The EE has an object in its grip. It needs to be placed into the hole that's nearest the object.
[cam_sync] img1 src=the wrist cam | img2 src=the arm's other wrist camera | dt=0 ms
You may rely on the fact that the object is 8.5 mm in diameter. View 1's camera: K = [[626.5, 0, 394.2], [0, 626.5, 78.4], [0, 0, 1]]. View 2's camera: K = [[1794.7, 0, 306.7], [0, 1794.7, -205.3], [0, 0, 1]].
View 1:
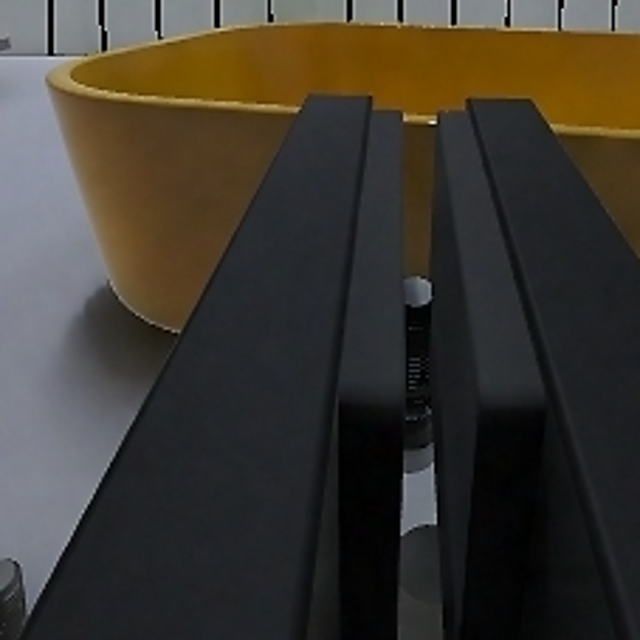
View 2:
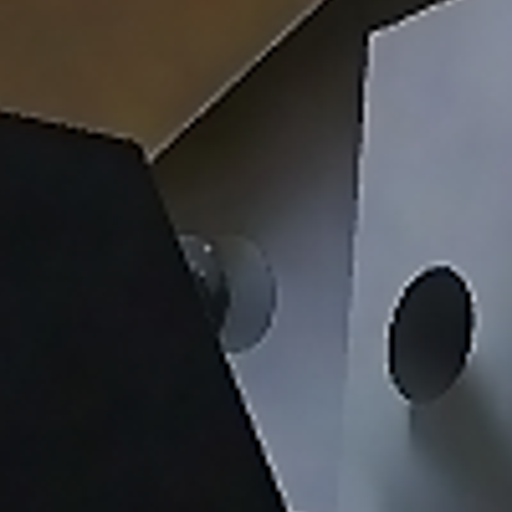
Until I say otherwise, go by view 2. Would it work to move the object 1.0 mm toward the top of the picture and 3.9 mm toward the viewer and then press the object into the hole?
Not yet. Swing the object's tail end 12° toward the top of the picture and 15° away from the viewer, pivoting on its leading end. Then make that move, and slide it straight in.
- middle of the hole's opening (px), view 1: (433,561)
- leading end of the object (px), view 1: (407,438)
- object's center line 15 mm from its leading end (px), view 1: (411,360)
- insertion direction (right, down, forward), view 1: [-0.01, 0.98, 0.19]
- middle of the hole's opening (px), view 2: (429,334)
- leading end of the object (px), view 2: (237,293)
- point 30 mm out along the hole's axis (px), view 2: (93,237)
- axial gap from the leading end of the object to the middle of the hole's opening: 15.3 mm
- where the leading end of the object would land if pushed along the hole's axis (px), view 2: (396,338)
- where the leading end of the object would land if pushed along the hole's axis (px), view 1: (405,544)

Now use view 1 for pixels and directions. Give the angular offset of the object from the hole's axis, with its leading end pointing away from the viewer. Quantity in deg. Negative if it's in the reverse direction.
20

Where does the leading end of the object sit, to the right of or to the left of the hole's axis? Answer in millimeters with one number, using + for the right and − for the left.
-3.4
